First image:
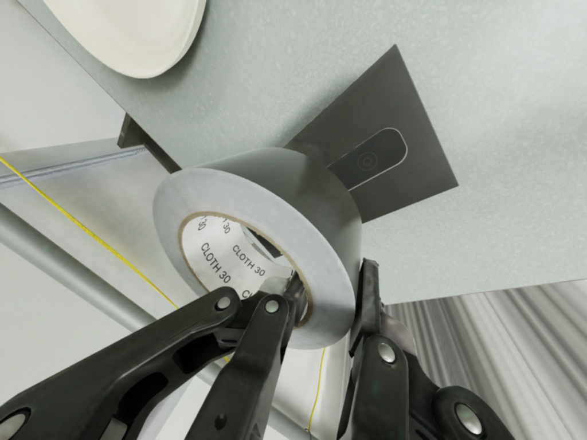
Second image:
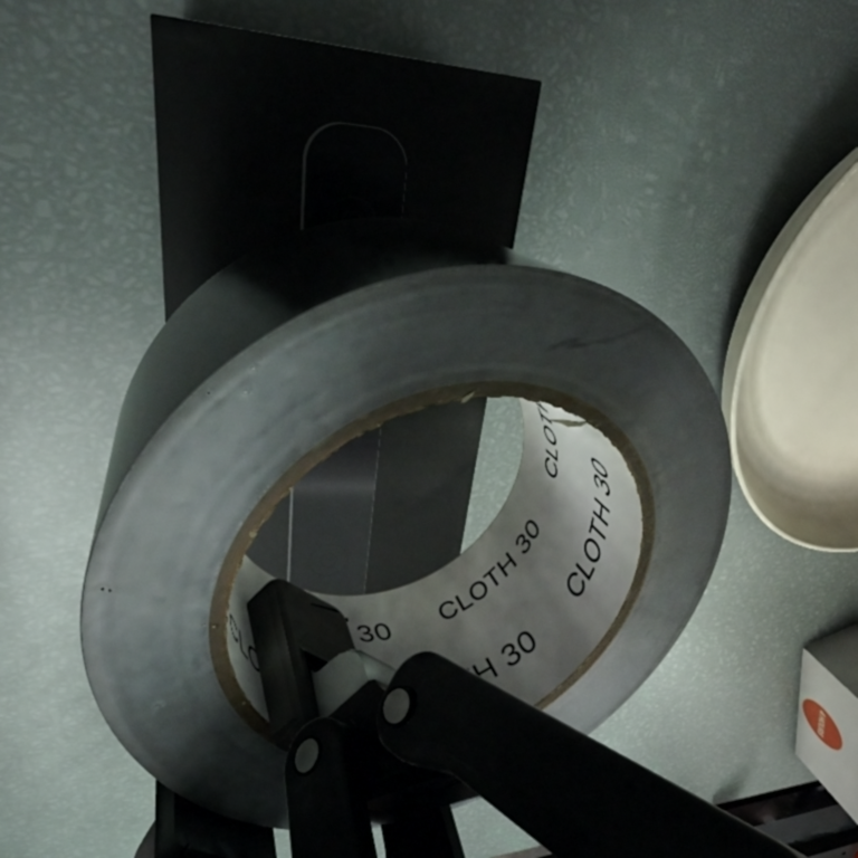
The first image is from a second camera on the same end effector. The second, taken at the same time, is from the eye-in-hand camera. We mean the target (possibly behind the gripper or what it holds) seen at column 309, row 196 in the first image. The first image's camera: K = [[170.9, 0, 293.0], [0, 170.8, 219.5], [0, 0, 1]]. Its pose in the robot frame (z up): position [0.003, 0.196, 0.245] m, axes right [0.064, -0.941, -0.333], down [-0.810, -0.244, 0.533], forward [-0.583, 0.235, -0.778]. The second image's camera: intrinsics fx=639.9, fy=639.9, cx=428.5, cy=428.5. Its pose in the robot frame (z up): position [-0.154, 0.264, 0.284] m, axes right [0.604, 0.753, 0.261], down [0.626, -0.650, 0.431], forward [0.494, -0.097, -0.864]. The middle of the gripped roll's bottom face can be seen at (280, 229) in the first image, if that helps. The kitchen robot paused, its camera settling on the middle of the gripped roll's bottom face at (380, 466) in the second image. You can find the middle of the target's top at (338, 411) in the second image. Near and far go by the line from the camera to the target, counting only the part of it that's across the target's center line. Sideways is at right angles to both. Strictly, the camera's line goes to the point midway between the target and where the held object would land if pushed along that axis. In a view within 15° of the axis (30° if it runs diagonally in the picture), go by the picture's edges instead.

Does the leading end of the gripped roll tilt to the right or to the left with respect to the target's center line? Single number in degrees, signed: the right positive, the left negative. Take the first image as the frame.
4
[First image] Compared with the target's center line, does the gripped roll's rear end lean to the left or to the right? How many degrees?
4 deg left
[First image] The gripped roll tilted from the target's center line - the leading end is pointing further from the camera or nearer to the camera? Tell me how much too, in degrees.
1 deg further
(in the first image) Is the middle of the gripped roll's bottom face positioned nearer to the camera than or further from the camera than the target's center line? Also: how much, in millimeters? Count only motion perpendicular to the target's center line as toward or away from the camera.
7.4 mm further
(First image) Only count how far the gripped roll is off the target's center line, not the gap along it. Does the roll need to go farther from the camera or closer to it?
Closer to the camera, by 7.4 mm.
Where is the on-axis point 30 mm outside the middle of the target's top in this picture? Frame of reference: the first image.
(300, 211)
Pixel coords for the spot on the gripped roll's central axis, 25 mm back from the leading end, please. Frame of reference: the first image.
(263, 249)
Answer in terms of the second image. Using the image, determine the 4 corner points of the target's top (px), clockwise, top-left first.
(147, 10), (545, 78), (447, 638), (180, 665)
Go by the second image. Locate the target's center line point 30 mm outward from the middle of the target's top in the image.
(353, 455)
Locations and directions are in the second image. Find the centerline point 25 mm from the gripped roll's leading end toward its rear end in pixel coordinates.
(412, 522)
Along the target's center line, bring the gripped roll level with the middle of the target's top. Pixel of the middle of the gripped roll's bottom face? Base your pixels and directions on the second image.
(347, 385)
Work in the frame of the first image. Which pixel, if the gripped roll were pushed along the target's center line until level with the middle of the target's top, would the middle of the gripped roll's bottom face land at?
(301, 198)
